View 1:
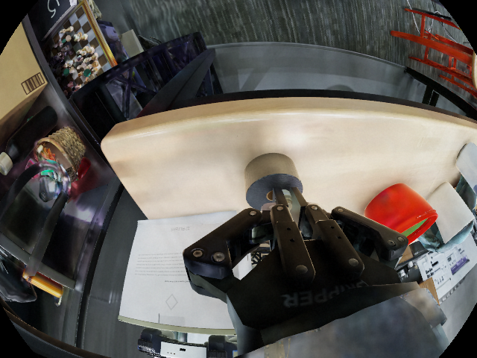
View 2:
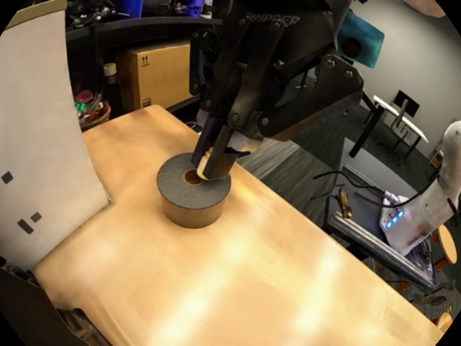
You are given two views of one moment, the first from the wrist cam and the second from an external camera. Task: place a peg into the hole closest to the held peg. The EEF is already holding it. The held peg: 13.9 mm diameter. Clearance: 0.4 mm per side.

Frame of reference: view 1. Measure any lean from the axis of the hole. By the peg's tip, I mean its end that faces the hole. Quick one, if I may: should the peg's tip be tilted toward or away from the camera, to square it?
Toward
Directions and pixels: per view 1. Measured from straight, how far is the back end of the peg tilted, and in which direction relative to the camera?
23°, toward the camera
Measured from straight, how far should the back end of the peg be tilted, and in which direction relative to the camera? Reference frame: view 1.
23°, away from the camera
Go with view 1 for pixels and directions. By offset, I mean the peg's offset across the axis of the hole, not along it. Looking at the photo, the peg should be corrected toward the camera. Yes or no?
No
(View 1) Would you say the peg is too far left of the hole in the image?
No
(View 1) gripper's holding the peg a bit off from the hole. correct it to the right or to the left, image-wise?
to the left
